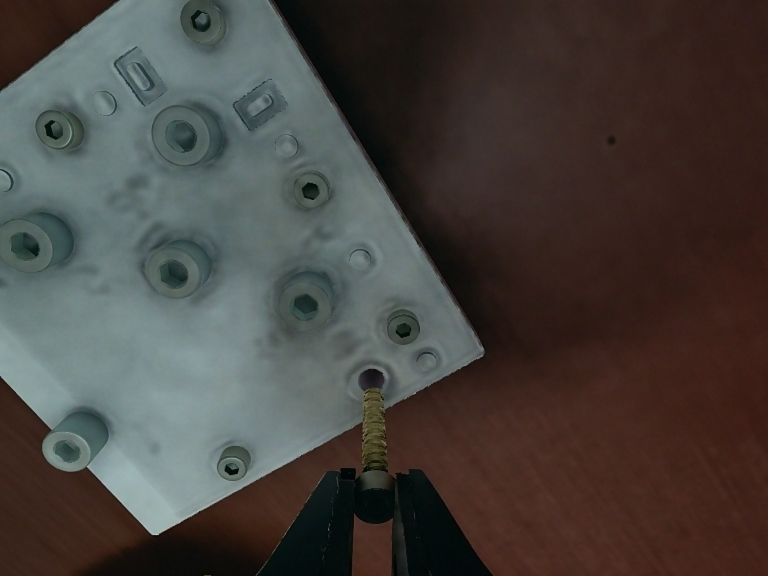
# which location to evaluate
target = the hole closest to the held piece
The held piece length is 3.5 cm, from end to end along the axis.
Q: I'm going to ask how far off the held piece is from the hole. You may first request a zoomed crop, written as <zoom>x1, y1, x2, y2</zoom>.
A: <zoom>280, 320, 490, 530</zoom>
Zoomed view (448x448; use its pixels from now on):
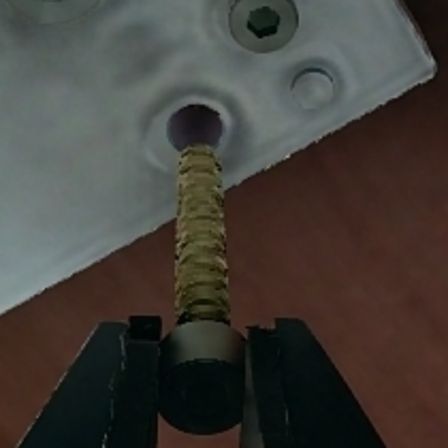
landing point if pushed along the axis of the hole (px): [200, 105]
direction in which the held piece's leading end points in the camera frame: [-0.03, -0.38, 0.93]
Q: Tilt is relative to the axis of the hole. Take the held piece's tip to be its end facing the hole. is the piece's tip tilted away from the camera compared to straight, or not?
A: no
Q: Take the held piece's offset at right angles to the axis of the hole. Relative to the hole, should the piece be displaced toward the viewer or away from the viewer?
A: Away from the viewer
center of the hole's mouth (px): [195, 129]
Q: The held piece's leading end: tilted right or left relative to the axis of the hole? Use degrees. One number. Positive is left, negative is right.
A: 1
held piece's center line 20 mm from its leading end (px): [201, 278]
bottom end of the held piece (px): [199, 157]
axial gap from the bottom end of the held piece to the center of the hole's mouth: 12.3 mm
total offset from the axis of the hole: 3.3 mm
